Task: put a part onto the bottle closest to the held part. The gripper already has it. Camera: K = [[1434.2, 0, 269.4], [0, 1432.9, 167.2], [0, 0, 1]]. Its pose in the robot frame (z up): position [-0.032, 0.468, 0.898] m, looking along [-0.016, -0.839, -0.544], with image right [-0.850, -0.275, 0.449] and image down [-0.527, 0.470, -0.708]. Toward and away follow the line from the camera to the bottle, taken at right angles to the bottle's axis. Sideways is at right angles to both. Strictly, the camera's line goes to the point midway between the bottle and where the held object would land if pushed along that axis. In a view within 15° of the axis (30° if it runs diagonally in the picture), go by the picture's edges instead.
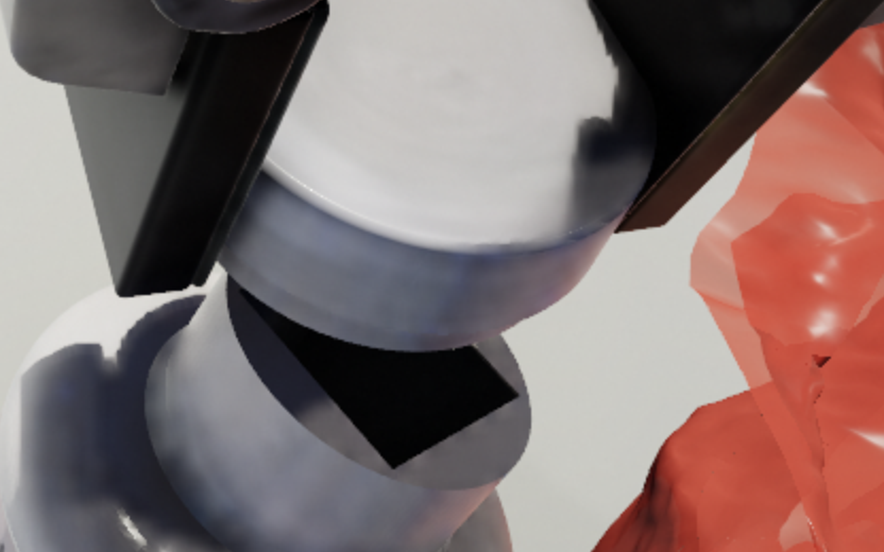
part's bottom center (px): [373, 179]
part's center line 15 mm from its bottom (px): [424, 60]
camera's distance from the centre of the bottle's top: 13.2 cm
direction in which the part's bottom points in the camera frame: [-0.22, 0.65, 0.73]
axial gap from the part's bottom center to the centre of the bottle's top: 12 mm
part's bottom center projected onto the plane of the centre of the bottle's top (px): [308, 273]
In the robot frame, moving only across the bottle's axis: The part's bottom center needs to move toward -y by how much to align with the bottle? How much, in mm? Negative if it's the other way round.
-3
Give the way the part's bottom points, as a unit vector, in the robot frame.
[-0.16, -0.24, -0.96]
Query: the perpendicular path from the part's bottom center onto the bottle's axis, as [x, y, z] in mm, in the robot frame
[-9.0, 3.3, 0.0]
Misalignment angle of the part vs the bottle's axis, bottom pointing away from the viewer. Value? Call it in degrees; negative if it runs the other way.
+15
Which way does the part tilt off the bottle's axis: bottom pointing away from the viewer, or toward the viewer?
away
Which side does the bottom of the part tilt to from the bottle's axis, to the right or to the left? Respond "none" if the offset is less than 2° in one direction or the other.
right
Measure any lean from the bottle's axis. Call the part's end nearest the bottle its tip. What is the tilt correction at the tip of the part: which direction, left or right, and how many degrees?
Left, 7°
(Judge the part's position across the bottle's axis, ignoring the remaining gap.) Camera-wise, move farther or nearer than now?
Nearer
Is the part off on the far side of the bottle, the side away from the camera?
Yes
